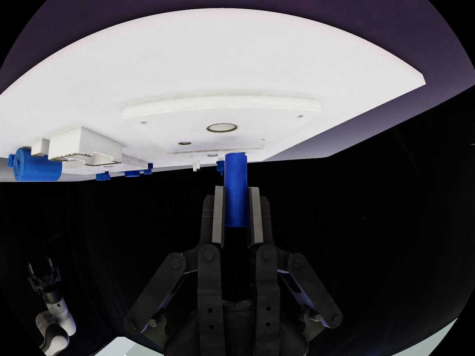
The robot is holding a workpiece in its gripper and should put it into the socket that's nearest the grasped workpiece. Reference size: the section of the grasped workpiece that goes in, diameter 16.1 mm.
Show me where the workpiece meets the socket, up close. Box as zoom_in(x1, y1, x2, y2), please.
zoom_in(170, 90, 320, 240)
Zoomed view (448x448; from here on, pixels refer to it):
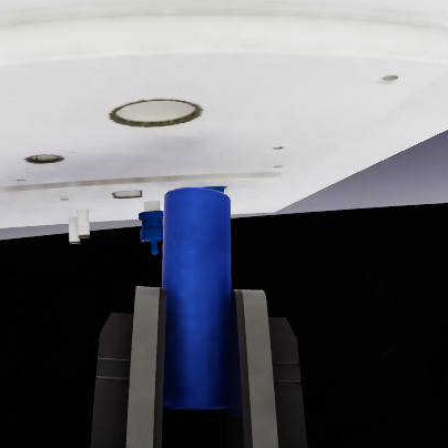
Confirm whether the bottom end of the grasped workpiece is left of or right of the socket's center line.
right
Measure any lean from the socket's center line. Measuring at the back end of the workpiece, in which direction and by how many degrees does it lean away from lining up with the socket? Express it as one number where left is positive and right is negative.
+4.4°
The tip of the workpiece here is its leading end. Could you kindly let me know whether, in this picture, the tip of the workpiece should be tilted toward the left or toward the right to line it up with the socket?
The tip should be tilted toward the left.
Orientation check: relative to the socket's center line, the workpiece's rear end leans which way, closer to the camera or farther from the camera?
closer
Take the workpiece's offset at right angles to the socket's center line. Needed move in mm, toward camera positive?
10 mm
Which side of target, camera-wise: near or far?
Far.
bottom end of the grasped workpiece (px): (197, 195)
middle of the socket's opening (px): (155, 114)
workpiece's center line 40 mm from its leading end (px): (195, 367)
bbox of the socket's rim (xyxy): [115, 101, 196, 125]
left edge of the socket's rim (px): (115, 117)
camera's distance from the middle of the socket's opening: 12.1 cm
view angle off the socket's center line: 72.9°
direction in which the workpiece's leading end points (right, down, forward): [0.01, -0.98, 0.18]
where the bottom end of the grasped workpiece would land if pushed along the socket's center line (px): (192, 124)
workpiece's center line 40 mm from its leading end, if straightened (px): (208, 364)
